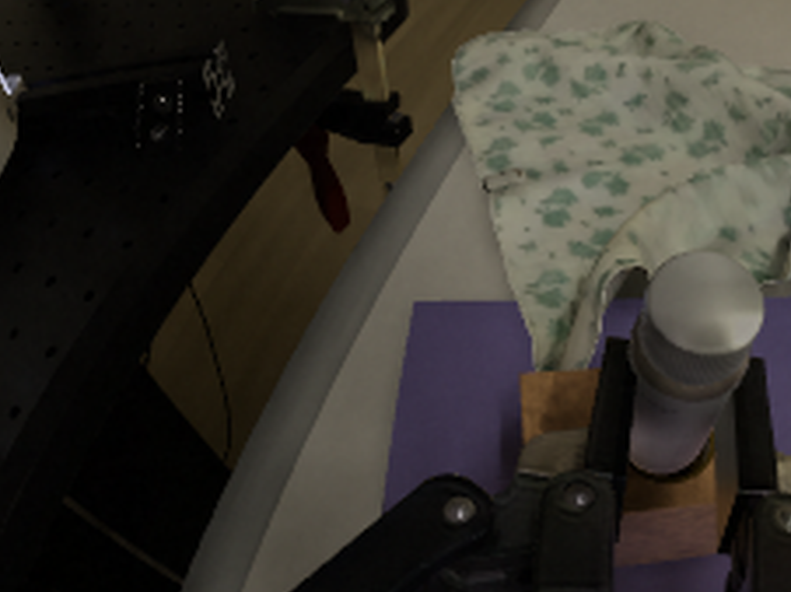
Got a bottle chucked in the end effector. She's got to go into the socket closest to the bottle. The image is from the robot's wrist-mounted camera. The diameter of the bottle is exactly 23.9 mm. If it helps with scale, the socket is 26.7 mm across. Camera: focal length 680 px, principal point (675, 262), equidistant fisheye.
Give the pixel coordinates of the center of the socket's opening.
(666, 439)
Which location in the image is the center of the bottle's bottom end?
(659, 434)
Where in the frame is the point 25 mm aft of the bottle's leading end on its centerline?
(670, 403)
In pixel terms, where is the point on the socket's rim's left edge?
(624, 429)
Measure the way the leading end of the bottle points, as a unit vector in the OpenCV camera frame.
[-0.12, 0.52, 0.84]
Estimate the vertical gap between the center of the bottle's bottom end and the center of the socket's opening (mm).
18.5 mm
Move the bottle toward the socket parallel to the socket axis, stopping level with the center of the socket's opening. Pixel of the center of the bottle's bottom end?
(653, 462)
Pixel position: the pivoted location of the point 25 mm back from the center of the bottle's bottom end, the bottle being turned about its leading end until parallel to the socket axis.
(670, 386)
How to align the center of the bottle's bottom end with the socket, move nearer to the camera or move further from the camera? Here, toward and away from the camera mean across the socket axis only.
further
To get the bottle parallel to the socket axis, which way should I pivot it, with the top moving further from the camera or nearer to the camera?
further
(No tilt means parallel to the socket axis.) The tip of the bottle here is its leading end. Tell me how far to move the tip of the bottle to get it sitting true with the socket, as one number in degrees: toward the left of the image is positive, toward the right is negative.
-2.2°
